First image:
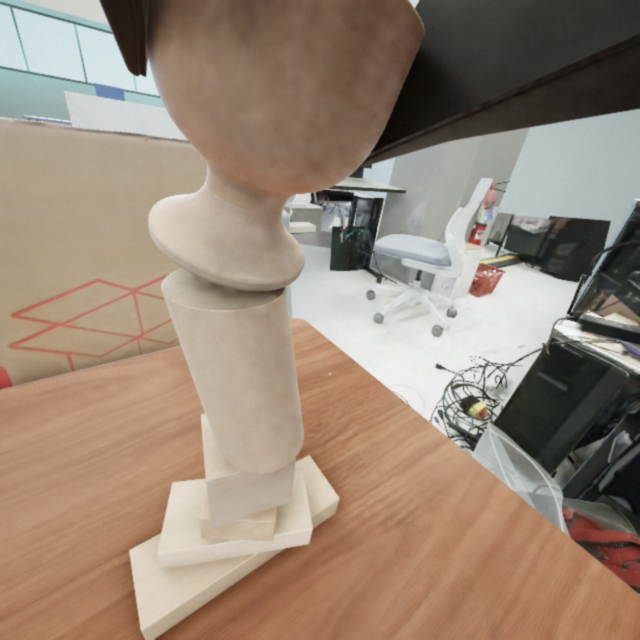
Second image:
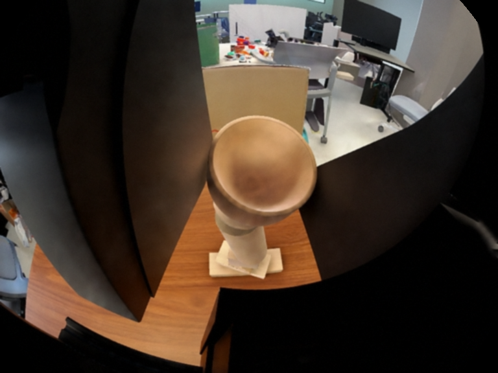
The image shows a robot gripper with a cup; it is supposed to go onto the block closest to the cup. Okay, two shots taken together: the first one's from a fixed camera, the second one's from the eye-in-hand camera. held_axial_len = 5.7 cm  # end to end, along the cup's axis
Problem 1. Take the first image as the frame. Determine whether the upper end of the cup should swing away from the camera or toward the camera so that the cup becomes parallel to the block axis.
Away
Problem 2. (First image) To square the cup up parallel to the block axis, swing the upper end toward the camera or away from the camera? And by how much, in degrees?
Away, 13.2 degrees
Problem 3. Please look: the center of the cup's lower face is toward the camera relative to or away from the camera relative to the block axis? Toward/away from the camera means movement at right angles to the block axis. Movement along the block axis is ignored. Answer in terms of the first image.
Away
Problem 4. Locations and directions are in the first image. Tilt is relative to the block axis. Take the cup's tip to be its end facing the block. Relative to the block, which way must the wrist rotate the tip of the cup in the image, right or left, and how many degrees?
Right, 14.2 degrees
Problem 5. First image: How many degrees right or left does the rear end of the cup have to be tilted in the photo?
14.2° left.
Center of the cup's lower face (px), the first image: [232, 245]
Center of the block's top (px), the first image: [227, 282]
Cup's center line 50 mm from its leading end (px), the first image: [296, 17]
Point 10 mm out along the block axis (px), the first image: [225, 245]
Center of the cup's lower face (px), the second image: [243, 199]
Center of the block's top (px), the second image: [238, 214]
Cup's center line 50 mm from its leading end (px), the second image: [262, 167]
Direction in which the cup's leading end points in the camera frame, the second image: [-0.19, 0.33, 0.92]
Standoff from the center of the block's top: 0.0074 m
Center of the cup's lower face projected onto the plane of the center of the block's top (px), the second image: [243, 205]
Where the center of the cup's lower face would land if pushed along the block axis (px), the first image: [232, 270]
